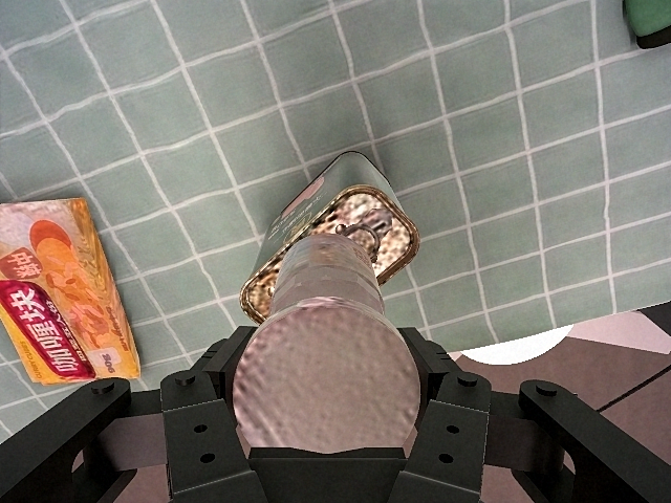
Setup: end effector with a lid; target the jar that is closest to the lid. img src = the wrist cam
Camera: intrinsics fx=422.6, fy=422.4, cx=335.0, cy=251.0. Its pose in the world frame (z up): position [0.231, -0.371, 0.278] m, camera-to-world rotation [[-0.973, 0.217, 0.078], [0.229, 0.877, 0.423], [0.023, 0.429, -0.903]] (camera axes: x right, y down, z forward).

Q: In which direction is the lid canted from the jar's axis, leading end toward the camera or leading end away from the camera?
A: away
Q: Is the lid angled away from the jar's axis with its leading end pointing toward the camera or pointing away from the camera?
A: away
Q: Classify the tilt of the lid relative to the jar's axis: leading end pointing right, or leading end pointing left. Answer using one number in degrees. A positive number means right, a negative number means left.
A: 0
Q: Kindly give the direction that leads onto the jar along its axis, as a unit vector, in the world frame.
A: [0.00, 0.00, -1.00]
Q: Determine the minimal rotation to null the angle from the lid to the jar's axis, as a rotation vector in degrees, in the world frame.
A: [-16, 4, 0]
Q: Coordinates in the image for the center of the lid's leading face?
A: (326, 380)
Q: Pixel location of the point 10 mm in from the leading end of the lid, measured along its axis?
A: (326, 396)
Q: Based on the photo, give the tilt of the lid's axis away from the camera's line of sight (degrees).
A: 26°
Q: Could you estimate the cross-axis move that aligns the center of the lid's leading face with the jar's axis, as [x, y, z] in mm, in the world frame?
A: [2.1, 9.4, 0.0]
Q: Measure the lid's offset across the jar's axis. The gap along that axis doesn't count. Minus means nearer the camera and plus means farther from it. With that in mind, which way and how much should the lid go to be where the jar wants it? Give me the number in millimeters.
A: +9.6 mm
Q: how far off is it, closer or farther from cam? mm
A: closer, 9.6 mm
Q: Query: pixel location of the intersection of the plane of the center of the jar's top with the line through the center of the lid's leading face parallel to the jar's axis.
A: (326, 308)
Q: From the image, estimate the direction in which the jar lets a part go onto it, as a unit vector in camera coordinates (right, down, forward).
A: [-0.02, -0.43, 0.90]
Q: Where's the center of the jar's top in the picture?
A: (327, 328)
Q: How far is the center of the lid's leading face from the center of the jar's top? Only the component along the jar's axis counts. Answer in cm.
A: 4.08 cm
